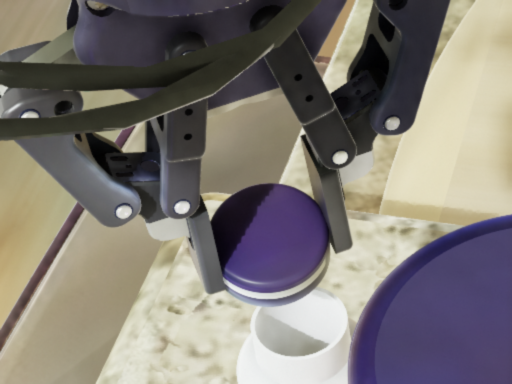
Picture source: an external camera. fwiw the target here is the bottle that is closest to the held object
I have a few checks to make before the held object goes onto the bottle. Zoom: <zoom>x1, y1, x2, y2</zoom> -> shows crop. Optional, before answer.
<zoom>190, 154, 420, 384</zoom>
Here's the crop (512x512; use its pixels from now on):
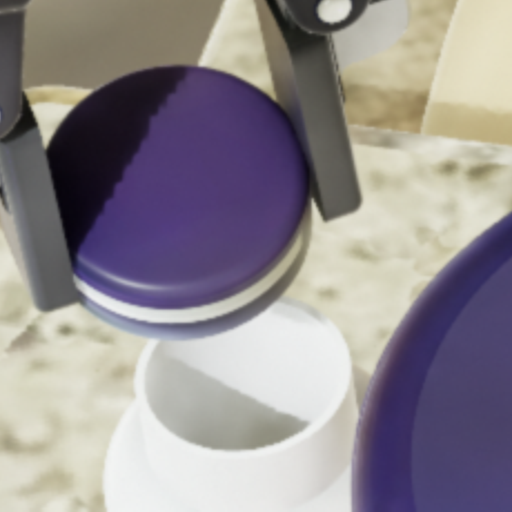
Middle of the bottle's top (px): (242, 373)
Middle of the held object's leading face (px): (179, 224)
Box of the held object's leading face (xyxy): [48, 111, 312, 342]
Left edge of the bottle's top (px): (133, 393)
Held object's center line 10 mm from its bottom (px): (175, 191)
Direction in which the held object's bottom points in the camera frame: [0.08, 0.53, 0.84]
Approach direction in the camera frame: [0.13, 0.71, 0.70]
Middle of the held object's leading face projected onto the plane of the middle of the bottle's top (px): (206, 366)

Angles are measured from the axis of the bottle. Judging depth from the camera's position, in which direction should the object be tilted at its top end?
Away from the camera's position

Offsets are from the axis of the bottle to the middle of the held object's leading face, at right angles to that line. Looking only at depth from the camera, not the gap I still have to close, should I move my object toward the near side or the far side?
Toward the near side.

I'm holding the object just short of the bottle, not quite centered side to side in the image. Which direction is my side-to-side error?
Leftward.

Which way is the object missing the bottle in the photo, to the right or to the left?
It's missing it to the left.
